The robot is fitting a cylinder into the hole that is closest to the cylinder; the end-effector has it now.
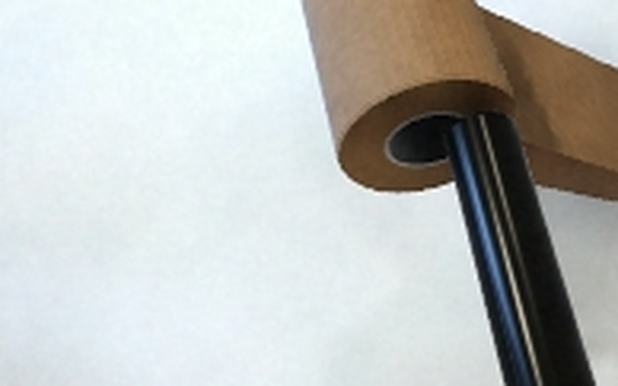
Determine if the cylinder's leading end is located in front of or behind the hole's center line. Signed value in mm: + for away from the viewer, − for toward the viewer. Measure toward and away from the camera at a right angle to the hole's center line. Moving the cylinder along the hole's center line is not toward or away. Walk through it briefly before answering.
Leading end at (479, 129), hole at (430, 140)
Gap along the axis ≈ 3.0 mm
Pushed straight in, it lands at (472, 109)
Its miss has a component of 15.4 px toward the viewer
Scale that way ≈ 4.54 px/mm
Offset = 15.4 / 4.54 = 3.4 mm
Answer: -3.4
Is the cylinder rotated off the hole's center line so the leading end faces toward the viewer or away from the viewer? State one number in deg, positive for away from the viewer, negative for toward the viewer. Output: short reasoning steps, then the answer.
If it were straight, the cylinder would be seen about 57° from end-on
It's seen about 60° from end-on
Its rear end leans 60 - 57 = 3° away from the viewer, so its leading end points toward the viewer
Answer: -3
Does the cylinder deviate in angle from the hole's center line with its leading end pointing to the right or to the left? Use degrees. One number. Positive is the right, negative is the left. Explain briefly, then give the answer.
Leading end at (479, 129)
20 mm back along its center line: (522, 286)
If it were straight, that would be at (533, 278)
The difference has a component of 12.6 px to the left
At about 9.38 px/mm, that's 12.6 / 9.38 = 1.3 mm
Its rear end leans asin(1.3 / 20) = 4° that way, so its leading end points to the right
Answer: 4
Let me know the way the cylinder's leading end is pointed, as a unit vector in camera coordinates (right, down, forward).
[-0.21, -0.81, 0.55]
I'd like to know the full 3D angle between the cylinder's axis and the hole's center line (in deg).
5 degrees
